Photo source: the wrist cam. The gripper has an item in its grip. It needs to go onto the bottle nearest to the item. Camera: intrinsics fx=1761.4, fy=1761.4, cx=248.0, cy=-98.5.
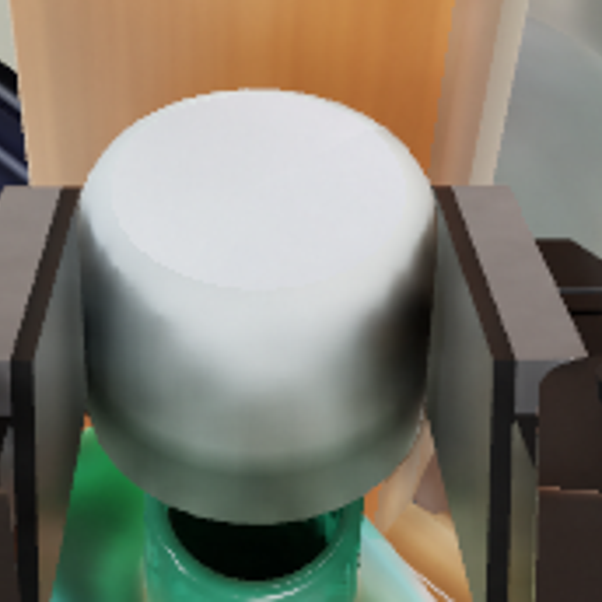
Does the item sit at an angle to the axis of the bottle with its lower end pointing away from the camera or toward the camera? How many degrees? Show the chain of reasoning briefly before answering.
If it were straight, the item would be seen about 29° from end-on
It's seen about 43° from end-on
Its back end leans 43 - 29 = 14° away from the camera, so its lower end points toward the camera
Answer: 14 degrees toward
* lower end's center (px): (255, 385)
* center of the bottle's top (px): (254, 493)
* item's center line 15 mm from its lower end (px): (257, 263)
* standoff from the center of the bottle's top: 21.3 mm
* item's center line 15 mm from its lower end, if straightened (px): (259, 297)
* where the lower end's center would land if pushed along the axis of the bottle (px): (251, 492)
